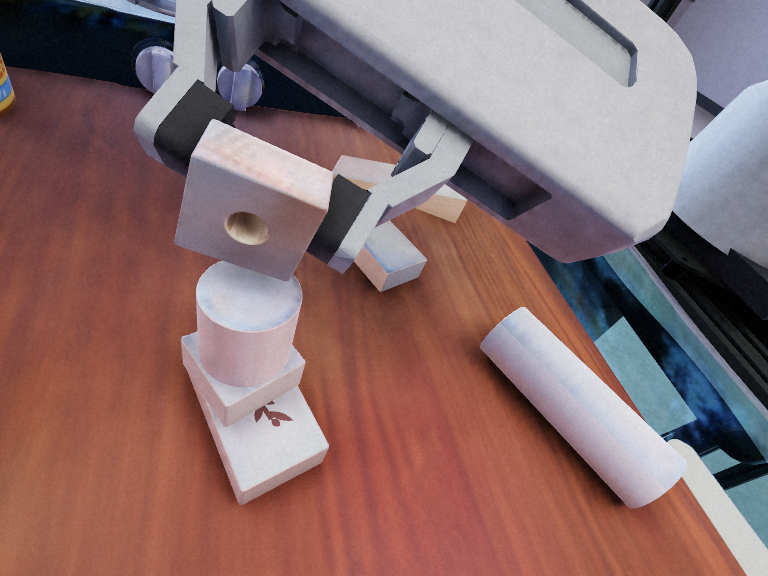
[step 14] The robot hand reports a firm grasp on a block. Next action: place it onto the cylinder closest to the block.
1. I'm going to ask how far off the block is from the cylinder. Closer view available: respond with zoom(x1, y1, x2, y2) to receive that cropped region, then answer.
zoom(60, 80, 340, 360)
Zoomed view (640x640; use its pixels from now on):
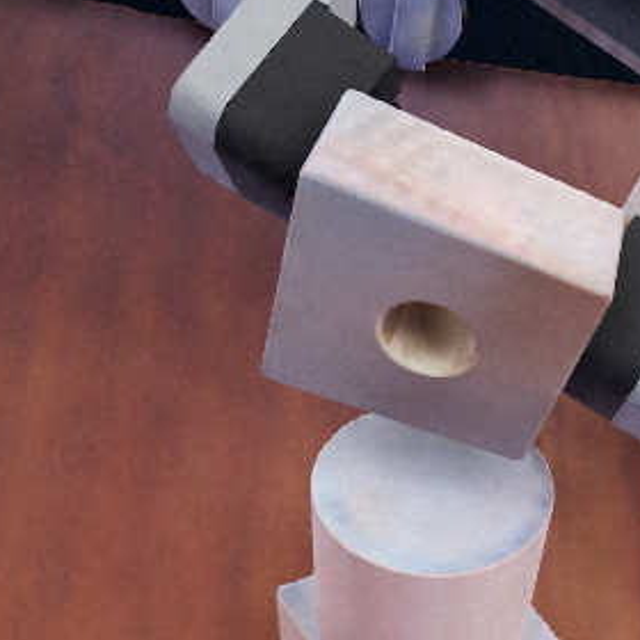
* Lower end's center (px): [411, 378]
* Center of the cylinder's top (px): [437, 481]
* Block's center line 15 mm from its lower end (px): [444, 290]
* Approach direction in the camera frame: [-0.29, 0.66, 0.69]
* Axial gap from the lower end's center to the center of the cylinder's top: 12 mm
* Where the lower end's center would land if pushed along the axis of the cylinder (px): [407, 450]
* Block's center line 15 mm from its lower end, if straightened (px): [418, 275]

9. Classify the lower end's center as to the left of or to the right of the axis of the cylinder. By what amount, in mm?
4 mm left

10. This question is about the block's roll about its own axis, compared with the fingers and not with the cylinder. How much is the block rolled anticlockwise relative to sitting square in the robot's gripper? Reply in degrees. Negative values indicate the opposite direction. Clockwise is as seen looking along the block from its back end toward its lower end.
+16

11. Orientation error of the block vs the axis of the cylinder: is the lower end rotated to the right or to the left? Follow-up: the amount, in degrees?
11 deg left

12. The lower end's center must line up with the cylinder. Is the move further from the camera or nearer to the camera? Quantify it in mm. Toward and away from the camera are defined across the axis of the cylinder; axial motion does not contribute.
5 mm nearer

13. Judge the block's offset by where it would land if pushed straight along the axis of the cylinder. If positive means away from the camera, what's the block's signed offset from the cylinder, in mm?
+5 mm

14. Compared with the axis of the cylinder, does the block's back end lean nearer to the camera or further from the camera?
Nearer

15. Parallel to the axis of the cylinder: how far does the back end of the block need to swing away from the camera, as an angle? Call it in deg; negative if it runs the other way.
+6
